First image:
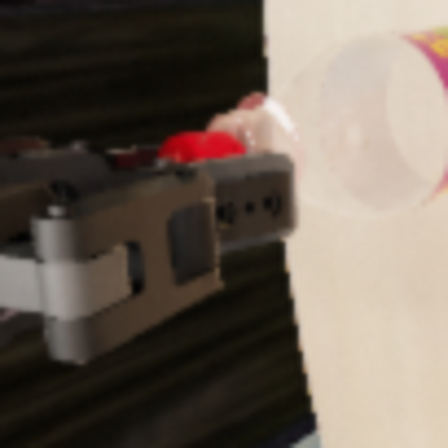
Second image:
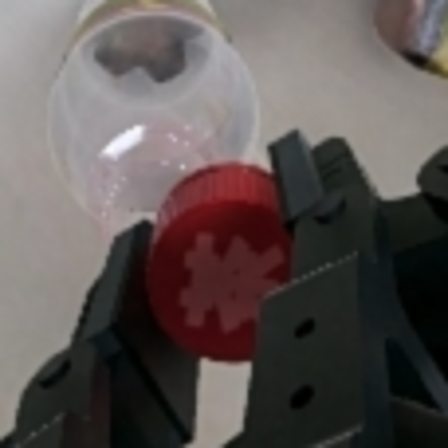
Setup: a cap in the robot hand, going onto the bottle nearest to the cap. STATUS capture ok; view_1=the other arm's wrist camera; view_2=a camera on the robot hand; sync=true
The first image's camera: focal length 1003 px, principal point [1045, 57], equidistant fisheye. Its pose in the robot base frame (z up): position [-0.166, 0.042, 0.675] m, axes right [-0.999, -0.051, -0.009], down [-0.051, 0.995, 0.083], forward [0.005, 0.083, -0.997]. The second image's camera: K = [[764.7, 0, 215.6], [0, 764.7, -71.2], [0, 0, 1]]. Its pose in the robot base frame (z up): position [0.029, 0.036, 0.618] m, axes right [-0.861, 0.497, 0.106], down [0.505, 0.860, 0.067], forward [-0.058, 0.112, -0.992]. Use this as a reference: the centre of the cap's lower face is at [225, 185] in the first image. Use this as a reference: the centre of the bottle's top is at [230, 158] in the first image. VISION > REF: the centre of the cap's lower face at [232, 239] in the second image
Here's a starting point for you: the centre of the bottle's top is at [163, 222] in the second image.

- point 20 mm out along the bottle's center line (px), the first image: [182, 171]
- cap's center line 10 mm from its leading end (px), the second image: [232, 266]
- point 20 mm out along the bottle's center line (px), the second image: [167, 273]
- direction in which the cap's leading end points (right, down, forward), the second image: [0.02, -0.07, 1.00]
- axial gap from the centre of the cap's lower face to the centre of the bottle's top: 14 mm
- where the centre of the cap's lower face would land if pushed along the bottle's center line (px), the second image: [223, 206]
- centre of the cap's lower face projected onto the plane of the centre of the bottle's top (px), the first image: [258, 176]

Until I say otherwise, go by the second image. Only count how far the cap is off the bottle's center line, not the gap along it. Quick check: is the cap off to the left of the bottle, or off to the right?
It's off to the right.

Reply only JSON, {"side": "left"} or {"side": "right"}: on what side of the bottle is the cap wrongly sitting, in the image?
{"side": "right"}

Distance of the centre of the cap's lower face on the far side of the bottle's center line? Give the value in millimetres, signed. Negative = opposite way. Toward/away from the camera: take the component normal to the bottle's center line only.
-1
